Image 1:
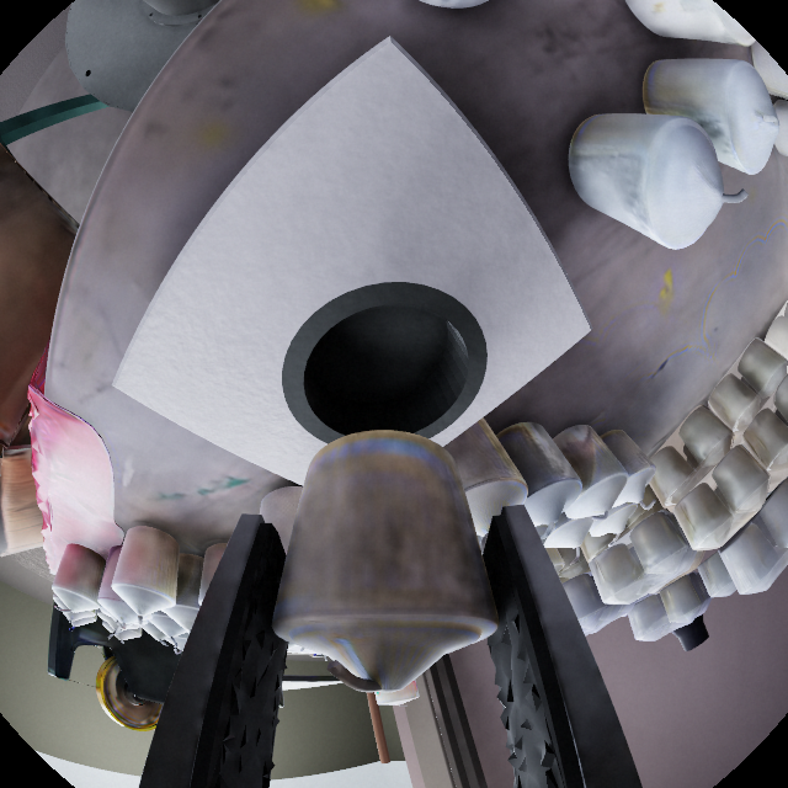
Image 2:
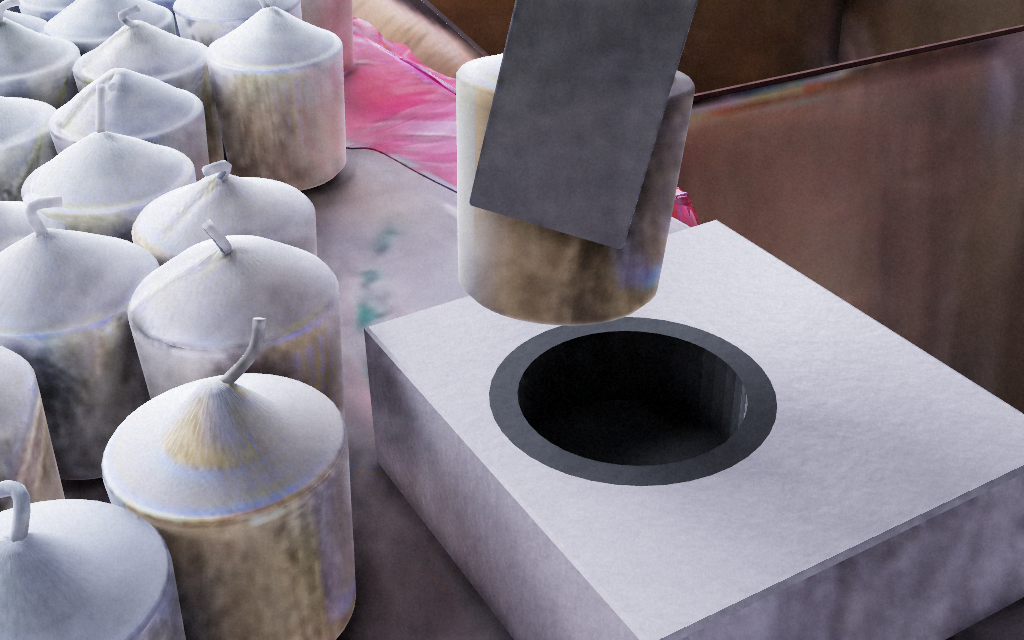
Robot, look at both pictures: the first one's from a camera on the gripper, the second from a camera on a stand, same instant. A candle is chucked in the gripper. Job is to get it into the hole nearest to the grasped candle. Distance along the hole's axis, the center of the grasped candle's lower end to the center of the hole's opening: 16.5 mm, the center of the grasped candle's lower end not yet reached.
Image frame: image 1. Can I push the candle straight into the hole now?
No. Tilt the candle's back end 9.3° right and 3.0° to the far side, pivoting on its leading end. Move the candle 6.8 mm right and 13.2 mm to the near side. Then slide it straight in.

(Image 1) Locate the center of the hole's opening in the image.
(389, 381)

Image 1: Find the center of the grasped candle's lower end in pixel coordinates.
(382, 477)

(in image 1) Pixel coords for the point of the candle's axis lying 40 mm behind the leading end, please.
(385, 656)

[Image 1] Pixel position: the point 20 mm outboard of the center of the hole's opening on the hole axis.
(408, 444)

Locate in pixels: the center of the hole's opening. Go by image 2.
(631, 392)

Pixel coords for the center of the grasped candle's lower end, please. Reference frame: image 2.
(556, 290)

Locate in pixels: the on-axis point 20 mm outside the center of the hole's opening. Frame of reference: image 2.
(636, 294)

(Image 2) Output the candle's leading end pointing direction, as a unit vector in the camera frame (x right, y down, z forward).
[-0.04, 0.92, 0.39]

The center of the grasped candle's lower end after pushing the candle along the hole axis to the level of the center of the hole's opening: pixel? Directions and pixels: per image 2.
(556, 369)

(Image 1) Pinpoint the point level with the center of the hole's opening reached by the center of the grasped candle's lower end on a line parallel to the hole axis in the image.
(371, 426)

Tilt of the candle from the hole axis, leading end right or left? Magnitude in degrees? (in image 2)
left, 2.8°

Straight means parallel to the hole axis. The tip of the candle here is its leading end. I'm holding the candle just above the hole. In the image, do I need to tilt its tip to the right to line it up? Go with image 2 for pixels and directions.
Yes

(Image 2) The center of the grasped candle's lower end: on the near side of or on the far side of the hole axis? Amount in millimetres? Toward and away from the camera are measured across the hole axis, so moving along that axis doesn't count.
far side, 6.6 mm

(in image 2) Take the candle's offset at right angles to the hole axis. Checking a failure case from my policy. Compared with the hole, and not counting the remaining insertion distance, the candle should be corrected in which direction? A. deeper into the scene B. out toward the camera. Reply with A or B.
B
